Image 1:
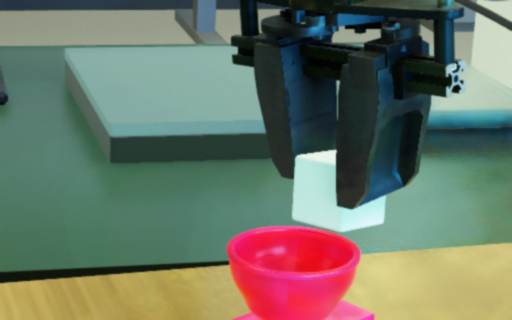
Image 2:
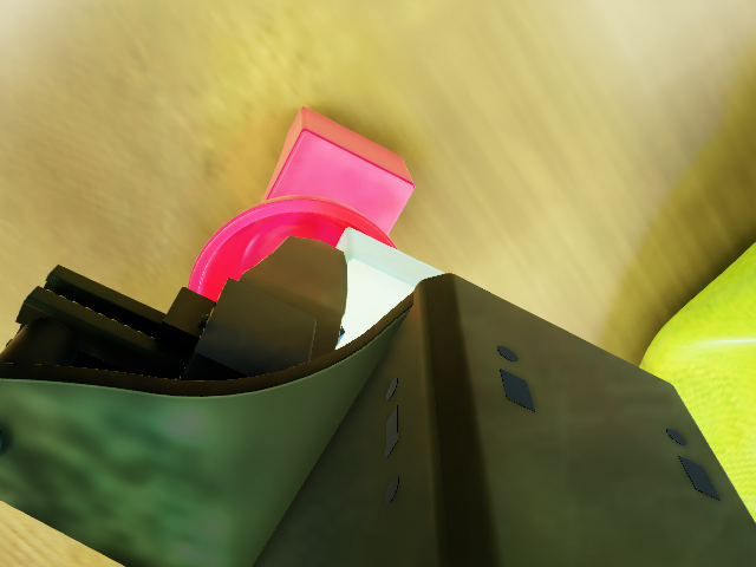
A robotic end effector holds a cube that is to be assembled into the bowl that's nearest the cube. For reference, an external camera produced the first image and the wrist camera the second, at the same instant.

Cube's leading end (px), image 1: [337, 222]
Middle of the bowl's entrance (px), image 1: [293, 249]
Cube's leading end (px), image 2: [372, 303]
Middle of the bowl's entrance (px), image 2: [301, 309]
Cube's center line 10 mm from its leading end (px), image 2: [375, 320]
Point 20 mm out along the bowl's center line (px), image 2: [302, 354]
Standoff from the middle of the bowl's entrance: 10.4 mm
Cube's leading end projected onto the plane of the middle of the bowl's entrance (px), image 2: [368, 282]
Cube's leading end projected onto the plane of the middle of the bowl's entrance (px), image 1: [336, 249]
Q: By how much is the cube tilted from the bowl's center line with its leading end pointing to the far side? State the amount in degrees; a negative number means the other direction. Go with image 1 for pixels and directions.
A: -7
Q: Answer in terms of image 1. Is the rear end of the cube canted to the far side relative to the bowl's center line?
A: Yes
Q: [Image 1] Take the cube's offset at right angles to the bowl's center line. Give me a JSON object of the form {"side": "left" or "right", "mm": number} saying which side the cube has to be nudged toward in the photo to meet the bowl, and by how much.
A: {"side": "left", "mm": 14.8}
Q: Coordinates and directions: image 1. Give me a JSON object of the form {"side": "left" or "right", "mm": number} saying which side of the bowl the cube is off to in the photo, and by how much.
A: {"side": "right", "mm": 14.8}
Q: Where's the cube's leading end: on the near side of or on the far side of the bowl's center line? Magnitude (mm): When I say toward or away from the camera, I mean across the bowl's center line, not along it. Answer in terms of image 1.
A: 2.1 mm to the far side
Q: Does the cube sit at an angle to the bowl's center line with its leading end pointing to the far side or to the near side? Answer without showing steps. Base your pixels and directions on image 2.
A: Far side
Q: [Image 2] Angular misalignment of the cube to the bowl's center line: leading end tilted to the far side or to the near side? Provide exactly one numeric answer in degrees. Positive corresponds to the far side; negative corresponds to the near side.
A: 7
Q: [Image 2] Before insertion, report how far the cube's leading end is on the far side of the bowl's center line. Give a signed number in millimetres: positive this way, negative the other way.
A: -4.4
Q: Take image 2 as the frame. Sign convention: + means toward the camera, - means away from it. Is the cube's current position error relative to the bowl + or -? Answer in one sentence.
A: The error is +.
